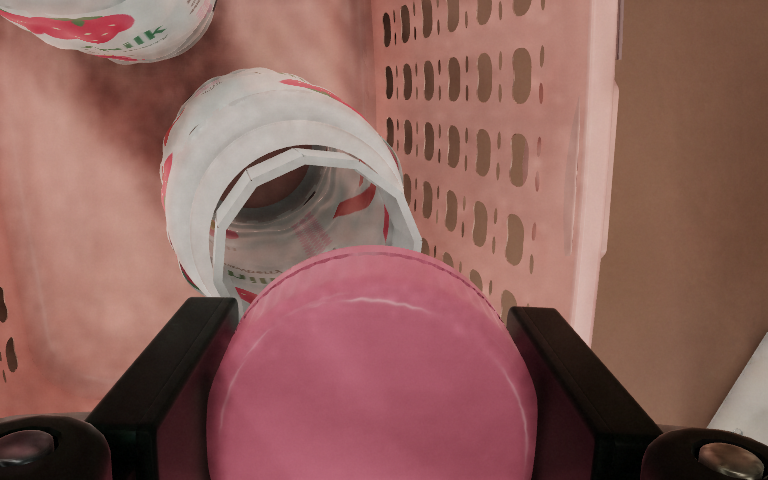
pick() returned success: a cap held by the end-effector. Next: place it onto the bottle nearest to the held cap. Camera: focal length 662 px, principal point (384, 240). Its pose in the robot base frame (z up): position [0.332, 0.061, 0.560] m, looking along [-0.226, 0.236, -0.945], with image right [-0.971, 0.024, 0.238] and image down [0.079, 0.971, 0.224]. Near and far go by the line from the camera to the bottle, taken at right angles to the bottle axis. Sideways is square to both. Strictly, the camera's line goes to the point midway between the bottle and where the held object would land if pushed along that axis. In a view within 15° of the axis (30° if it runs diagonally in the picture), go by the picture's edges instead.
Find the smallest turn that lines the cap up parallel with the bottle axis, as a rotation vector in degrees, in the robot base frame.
[0, -12, 0]
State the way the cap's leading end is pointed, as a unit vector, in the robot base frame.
[-0.20, 0.00, -0.98]
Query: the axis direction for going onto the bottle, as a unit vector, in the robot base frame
[0.00, 0.00, -1.00]
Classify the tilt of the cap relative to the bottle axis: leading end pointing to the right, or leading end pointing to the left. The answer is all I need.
Right
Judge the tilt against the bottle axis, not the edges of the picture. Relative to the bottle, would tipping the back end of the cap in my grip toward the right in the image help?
Yes
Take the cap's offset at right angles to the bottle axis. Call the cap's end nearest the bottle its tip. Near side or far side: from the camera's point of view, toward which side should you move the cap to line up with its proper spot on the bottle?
Near side
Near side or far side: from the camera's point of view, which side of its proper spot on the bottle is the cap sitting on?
Far side
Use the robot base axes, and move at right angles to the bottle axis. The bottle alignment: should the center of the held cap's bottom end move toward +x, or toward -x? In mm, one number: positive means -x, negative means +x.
-3.2
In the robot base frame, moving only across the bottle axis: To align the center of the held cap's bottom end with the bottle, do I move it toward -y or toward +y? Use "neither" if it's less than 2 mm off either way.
-y
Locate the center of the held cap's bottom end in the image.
(371, 385)
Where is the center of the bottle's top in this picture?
(321, 261)
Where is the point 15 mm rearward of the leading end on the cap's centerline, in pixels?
(373, 444)
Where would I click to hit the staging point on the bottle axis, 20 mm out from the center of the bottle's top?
(344, 299)
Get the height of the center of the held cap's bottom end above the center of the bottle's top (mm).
20.7 mm
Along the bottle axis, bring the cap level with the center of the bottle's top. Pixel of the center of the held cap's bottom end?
(344, 332)
